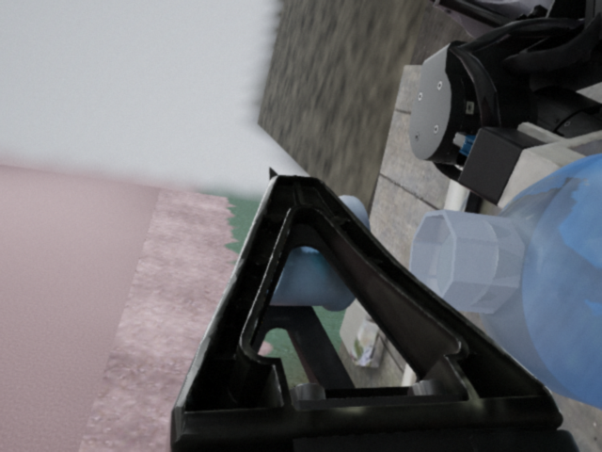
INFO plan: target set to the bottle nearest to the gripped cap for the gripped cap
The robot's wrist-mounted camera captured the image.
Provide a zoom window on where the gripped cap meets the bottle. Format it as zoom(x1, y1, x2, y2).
zoom(240, 140, 490, 390)
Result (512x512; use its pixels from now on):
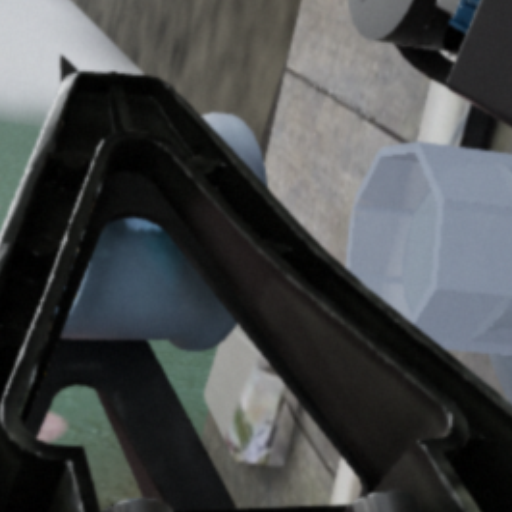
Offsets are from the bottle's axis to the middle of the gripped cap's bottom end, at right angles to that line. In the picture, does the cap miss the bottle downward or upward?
It misses downward in the picture.
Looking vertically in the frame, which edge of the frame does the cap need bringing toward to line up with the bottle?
The top edge
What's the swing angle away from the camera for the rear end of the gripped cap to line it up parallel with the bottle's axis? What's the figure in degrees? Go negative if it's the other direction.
+8
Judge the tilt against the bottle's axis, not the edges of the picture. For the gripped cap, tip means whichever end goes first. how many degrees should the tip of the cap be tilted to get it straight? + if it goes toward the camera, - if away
+8°
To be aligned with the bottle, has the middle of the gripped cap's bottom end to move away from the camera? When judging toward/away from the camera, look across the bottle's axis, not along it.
no
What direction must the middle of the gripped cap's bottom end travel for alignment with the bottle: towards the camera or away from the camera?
towards
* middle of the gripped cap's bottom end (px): (207, 231)
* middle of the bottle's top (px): (389, 240)
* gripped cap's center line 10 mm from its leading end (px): (140, 223)
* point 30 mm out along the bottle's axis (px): (177, 212)
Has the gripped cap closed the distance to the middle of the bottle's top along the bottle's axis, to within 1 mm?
no
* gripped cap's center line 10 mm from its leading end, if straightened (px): (137, 222)
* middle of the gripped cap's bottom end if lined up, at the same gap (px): (230, 219)
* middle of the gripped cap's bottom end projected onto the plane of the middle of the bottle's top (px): (357, 251)
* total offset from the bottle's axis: 9.6 mm
